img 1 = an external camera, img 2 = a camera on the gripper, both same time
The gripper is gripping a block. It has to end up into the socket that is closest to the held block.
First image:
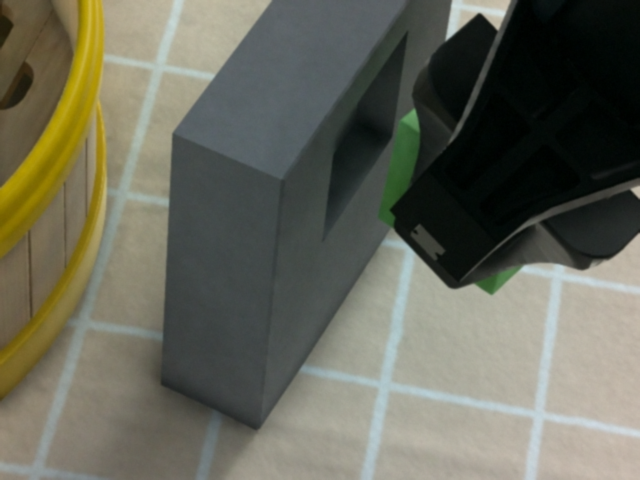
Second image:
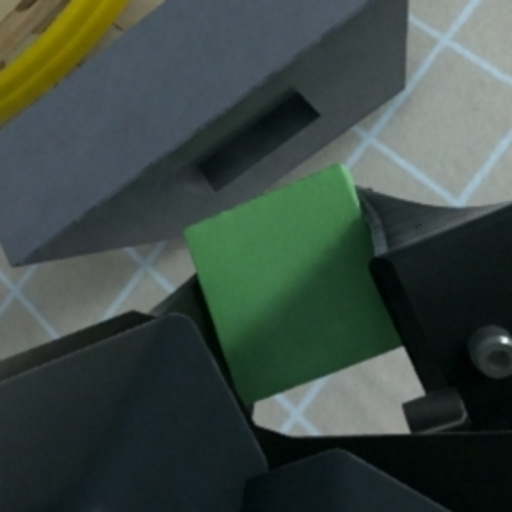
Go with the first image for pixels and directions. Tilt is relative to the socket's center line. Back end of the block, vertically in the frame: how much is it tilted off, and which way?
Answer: 10°, down
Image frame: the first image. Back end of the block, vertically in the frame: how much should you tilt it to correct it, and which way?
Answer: 10°, up
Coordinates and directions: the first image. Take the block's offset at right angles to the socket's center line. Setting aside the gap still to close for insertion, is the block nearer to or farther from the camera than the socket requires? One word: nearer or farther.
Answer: nearer
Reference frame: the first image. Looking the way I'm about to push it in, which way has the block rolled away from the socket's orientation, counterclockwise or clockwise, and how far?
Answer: Clockwise, 2°.
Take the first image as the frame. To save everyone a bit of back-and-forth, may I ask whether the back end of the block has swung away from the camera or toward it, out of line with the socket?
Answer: Toward
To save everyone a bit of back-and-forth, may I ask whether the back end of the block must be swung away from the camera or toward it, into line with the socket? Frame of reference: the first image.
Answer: Away
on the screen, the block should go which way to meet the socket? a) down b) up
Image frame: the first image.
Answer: a
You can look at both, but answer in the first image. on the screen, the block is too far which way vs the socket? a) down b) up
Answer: b
